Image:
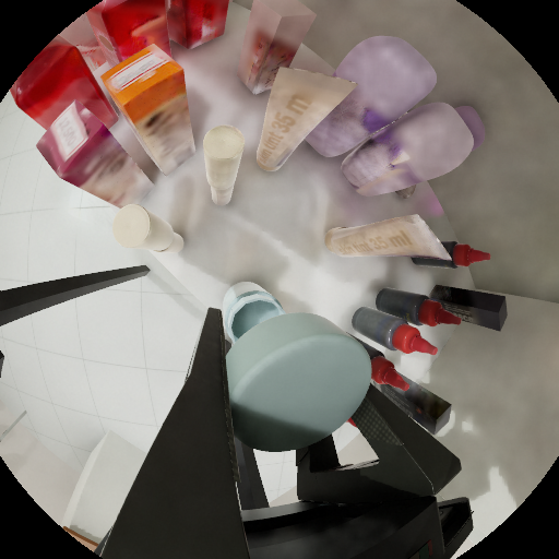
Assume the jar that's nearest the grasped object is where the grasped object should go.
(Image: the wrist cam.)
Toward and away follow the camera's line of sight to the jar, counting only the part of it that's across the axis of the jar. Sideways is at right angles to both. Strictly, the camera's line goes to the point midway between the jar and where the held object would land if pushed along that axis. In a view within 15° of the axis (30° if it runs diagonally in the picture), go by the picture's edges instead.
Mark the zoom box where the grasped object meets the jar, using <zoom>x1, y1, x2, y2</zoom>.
<zoom>190, 180, 450, 440</zoom>
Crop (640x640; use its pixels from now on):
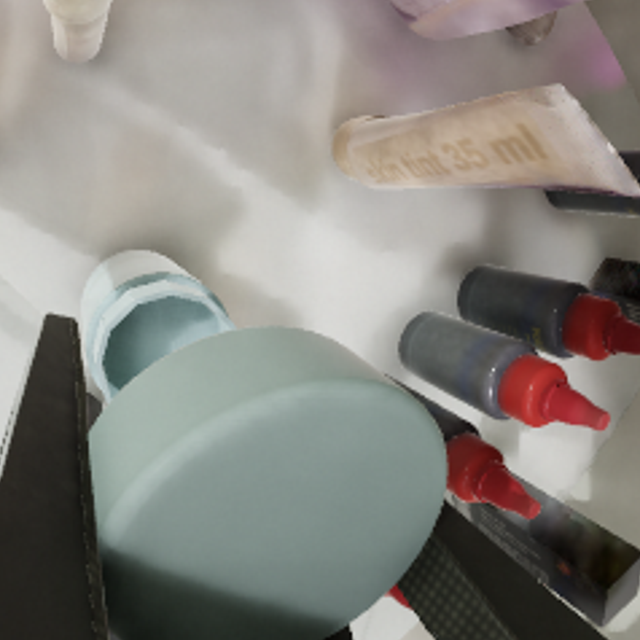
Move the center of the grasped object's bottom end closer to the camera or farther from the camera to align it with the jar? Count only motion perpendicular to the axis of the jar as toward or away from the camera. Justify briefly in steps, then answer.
Leading end at [238, 474], jar at [170, 363]
Gap along the axis ≈ 67.1 mm
Pushed straight on, it lands at [155, 337]
Its miss has a component of 29.6 px closer to the camera
Scale that way ≈ 3.96 px/mm
Offset = 29.6 / 3.96 = 7.5 mm
Answer: Farther
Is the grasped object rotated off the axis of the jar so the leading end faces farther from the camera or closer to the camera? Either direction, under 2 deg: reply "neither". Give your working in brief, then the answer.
If it were straight, the grasped object would be seen about 34° from end-on
It's seen about 43° from end-on
Its tail end leans 43 - 34 = 9° farther from the camera, so its leading end points closer to the camera
Answer: Closer
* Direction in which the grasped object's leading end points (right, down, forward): [-0.34, -0.24, 0.91]
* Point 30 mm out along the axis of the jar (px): [198, 410]
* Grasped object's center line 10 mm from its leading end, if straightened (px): [264, 515]
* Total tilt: 9 deg
